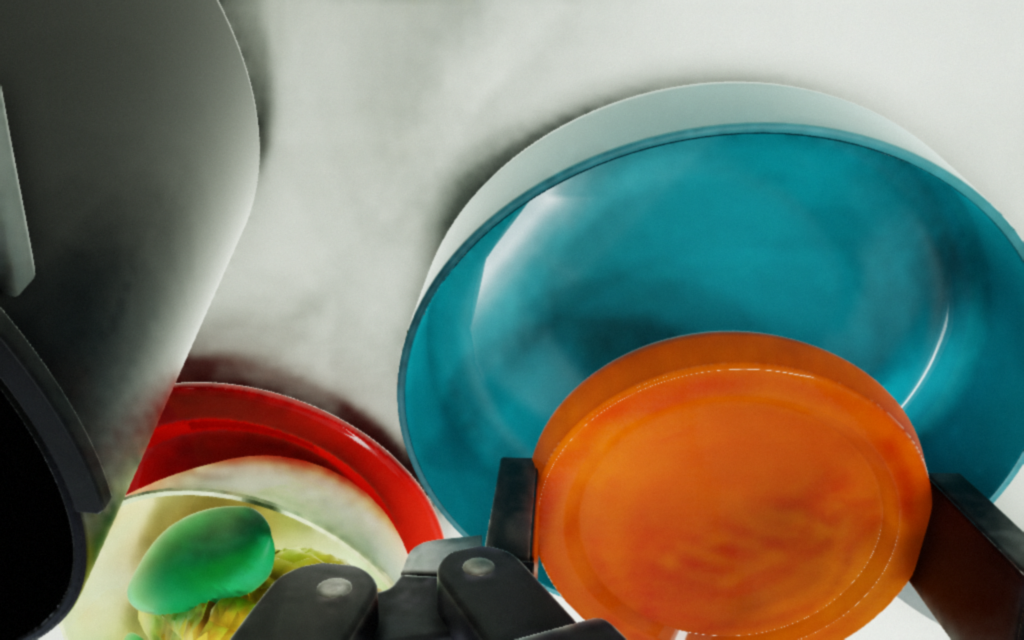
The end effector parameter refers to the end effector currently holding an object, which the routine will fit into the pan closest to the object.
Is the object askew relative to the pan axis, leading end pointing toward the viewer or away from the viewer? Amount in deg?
away, 4°
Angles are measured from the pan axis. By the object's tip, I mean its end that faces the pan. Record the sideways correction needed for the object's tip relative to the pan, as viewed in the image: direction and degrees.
Right, 2°
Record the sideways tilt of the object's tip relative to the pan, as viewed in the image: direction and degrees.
Left, 2°
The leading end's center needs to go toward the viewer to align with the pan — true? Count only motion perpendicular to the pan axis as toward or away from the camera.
yes
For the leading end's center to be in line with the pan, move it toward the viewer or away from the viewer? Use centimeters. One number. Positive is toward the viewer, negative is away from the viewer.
1.5
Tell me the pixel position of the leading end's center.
[716, 492]
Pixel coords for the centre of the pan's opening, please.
[710, 421]
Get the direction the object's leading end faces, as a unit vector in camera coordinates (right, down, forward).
[0.05, -0.49, 0.87]
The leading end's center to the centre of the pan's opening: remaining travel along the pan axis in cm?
0.3 cm
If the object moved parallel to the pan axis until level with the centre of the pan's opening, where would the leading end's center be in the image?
[714, 480]
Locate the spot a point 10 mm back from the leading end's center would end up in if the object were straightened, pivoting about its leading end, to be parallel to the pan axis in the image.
[723, 532]
